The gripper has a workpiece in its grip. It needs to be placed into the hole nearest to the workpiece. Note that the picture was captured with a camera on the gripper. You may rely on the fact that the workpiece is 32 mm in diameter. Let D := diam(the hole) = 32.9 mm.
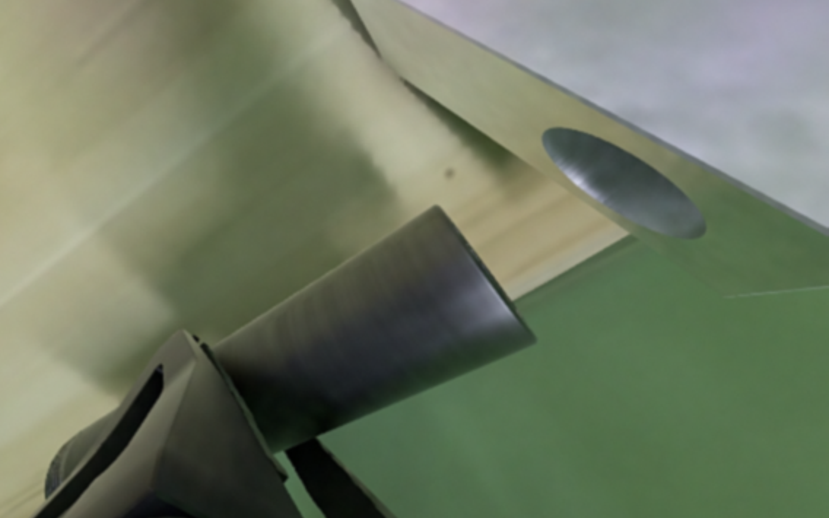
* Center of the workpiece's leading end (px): (485, 267)
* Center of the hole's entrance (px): (612, 181)
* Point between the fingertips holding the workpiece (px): (221, 378)
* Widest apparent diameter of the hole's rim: 189 px
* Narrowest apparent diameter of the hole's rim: 58 px
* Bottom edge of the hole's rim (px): (695, 238)
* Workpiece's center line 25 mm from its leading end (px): (379, 323)
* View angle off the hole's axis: 72.8°
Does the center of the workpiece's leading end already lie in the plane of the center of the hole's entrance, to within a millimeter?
No
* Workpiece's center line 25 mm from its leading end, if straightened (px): (392, 343)
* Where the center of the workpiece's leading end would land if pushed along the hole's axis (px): (622, 156)
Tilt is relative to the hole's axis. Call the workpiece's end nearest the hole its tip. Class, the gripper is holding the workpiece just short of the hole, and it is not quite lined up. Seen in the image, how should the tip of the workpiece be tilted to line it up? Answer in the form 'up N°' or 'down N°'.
up 11.2°
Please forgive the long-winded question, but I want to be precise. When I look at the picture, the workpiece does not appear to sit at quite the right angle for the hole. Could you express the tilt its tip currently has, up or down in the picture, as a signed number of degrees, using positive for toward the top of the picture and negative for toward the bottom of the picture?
-11.2°
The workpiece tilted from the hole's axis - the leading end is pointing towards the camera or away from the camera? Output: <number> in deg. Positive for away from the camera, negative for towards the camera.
-1.8
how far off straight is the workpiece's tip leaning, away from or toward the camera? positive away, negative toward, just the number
-1.8°
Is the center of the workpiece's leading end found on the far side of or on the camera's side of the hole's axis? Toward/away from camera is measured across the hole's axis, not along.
Camera's side
